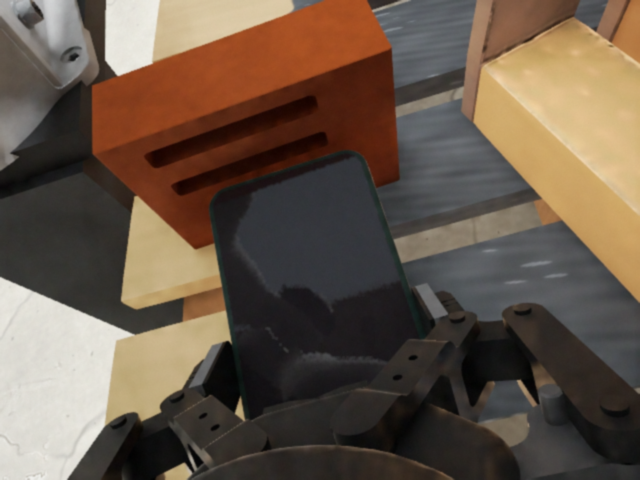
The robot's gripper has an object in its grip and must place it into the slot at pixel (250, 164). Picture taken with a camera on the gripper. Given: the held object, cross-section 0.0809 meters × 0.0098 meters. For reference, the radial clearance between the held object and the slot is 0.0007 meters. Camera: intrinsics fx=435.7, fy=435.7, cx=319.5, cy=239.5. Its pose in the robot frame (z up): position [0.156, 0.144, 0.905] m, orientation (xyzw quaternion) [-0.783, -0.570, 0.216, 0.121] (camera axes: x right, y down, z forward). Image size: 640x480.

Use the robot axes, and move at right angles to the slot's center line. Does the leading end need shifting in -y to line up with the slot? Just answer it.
Yes
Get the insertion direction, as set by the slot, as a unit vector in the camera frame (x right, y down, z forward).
[-0.26, -0.84, 0.48]
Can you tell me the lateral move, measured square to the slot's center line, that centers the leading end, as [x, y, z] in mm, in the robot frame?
[0.0, -15.2, 3.7]
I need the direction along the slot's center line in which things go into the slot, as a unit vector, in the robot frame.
[-1.00, 0.00, 0.00]
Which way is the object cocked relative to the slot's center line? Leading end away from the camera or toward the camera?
Toward
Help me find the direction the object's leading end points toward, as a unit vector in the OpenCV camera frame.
[-0.24, -0.90, 0.37]
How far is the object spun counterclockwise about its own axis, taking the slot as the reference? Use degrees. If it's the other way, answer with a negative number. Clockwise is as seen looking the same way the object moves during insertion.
0
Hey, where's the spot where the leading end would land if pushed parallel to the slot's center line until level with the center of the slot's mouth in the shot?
[280, 158]
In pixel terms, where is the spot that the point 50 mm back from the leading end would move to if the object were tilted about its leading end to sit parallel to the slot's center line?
[308, 258]
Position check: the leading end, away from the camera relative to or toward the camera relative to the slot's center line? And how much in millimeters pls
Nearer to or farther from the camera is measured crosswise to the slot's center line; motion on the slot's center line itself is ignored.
Away, 1 mm
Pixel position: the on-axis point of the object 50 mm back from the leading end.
[307, 263]
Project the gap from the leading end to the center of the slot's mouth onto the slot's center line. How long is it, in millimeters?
9 mm
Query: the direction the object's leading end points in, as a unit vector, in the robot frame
[-0.99, 0.04, 0.11]
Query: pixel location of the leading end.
[284, 172]
